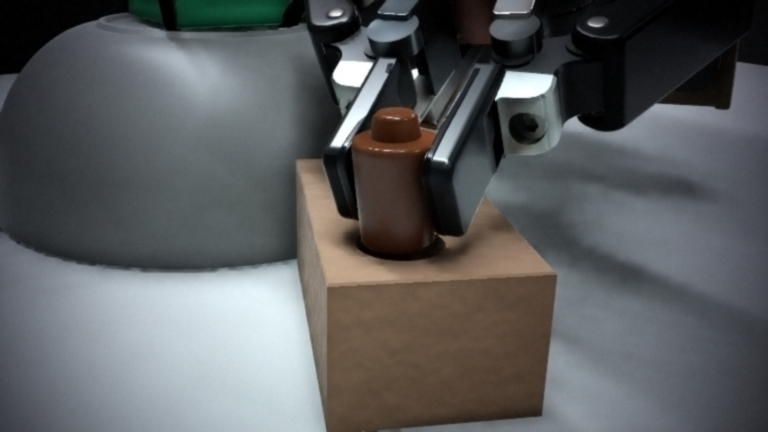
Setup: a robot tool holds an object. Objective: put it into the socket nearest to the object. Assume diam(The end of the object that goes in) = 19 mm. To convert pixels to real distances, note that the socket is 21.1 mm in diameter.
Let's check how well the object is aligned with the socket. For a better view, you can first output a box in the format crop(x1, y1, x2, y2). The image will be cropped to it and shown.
crop(280, 90, 520, 330)
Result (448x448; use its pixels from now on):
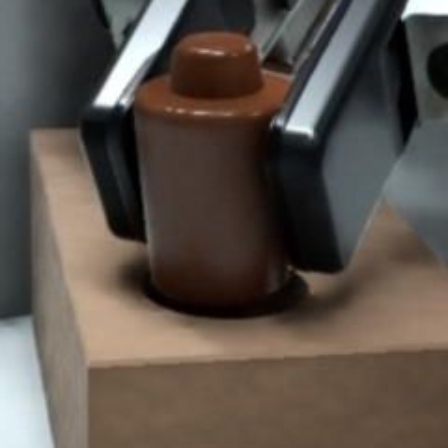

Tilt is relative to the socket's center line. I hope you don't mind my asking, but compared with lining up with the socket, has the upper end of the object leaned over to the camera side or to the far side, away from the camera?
Camera side

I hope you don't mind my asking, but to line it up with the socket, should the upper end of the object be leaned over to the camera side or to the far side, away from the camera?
Far side

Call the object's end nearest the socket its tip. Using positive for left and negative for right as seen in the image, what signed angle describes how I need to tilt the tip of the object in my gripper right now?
3°

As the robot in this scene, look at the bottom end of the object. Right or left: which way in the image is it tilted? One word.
right

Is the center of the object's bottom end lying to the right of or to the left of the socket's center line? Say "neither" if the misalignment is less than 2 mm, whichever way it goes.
neither

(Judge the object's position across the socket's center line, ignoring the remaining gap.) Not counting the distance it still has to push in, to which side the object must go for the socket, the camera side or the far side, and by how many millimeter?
To the far side, 2 mm.

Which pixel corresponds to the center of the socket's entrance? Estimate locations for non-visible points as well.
(224, 285)

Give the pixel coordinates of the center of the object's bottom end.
(220, 278)

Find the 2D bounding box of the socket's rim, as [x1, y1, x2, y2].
[140, 255, 309, 319]

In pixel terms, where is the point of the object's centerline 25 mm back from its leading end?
(216, 82)

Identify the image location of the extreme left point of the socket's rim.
(140, 282)

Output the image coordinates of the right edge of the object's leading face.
(289, 277)

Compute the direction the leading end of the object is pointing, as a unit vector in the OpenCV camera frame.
[0.03, 0.93, 0.37]

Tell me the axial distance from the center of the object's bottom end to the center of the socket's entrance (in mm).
2 mm

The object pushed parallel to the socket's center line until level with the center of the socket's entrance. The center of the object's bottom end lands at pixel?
(219, 291)

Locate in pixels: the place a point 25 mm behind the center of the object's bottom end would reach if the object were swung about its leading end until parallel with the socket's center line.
(226, 80)
